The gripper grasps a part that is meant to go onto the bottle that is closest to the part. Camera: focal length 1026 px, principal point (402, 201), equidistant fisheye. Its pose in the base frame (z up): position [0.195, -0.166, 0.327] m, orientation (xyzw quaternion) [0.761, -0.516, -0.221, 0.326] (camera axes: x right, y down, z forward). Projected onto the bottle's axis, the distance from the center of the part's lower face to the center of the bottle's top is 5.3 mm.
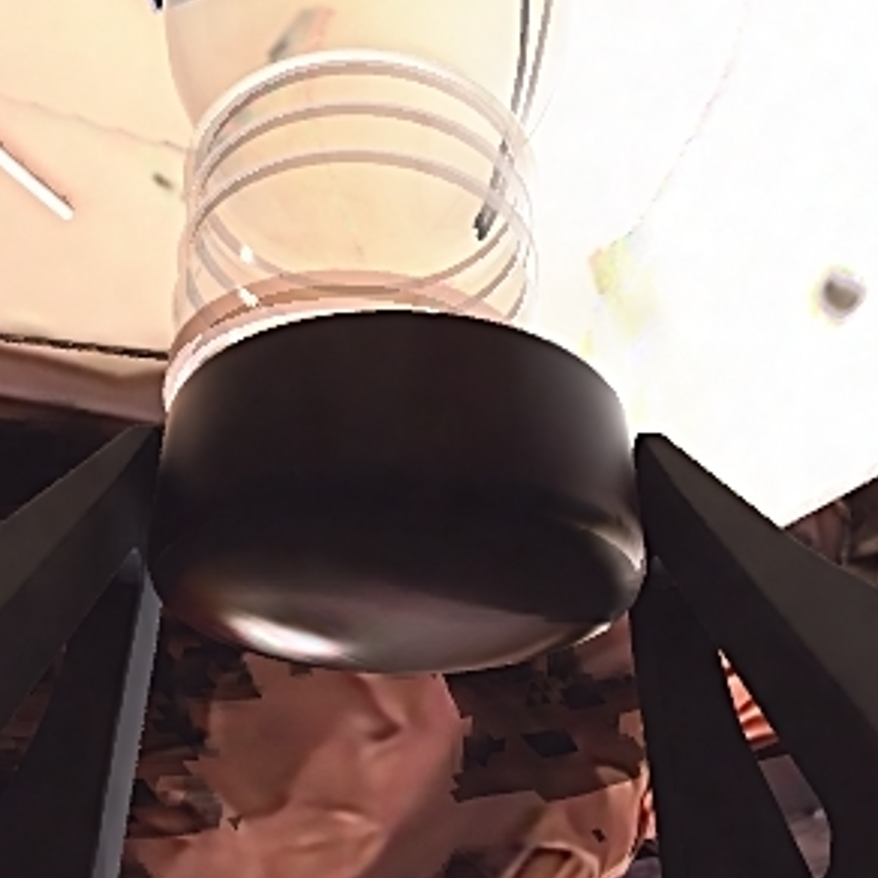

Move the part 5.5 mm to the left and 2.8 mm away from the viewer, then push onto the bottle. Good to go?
Yes. It's already straight, so go ahead.
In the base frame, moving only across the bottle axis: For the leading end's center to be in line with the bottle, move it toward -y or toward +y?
+y
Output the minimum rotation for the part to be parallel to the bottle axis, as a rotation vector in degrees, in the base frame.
[0, 0, 0]
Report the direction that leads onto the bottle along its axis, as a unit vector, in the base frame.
[0.00, 0.00, -1.00]
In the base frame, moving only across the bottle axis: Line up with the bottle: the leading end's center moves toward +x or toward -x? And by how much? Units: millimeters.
4.5 mm -x
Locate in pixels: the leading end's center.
(397, 445)
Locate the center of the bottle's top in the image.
(352, 418)
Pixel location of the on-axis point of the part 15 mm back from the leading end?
(395, 562)
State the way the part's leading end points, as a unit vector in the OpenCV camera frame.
[0.01, -0.73, 0.69]
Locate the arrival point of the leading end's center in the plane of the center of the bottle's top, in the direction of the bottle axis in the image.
(397, 407)
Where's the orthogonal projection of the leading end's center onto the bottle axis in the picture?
(350, 456)
